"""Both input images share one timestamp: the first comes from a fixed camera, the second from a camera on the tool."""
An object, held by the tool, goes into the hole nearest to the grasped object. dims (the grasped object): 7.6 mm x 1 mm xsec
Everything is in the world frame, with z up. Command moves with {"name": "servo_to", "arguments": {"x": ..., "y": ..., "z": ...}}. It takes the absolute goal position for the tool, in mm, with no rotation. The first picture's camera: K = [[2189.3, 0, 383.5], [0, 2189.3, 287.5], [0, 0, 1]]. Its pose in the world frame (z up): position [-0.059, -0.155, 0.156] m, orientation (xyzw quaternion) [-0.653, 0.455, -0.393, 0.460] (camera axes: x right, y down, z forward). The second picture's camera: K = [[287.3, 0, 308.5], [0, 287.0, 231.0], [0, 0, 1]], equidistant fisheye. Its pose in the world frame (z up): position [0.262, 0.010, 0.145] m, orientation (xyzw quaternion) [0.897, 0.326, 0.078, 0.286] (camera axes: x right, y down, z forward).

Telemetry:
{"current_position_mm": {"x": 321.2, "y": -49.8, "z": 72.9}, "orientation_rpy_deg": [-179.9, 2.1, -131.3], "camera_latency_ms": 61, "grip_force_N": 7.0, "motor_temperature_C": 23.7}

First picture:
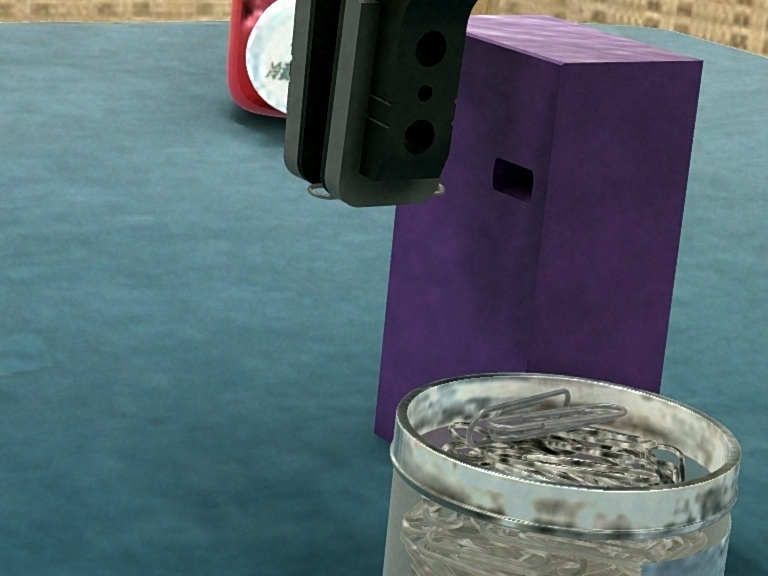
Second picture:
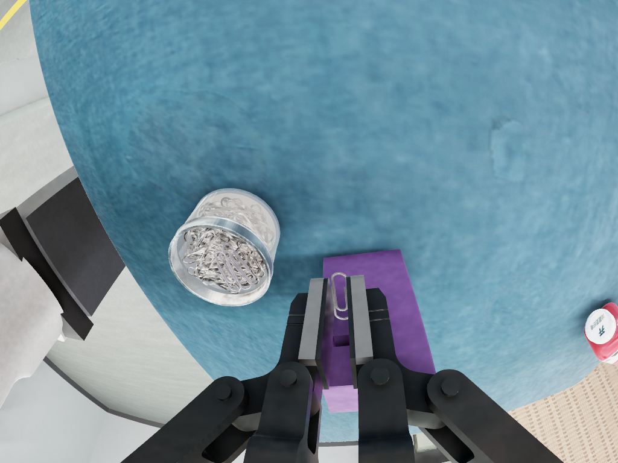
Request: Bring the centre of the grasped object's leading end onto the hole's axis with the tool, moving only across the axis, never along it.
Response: {"name": "servo_to", "arguments": {"x": 320.8, "y": -50.2, "z": 73.6}}
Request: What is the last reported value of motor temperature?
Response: 23.7 C
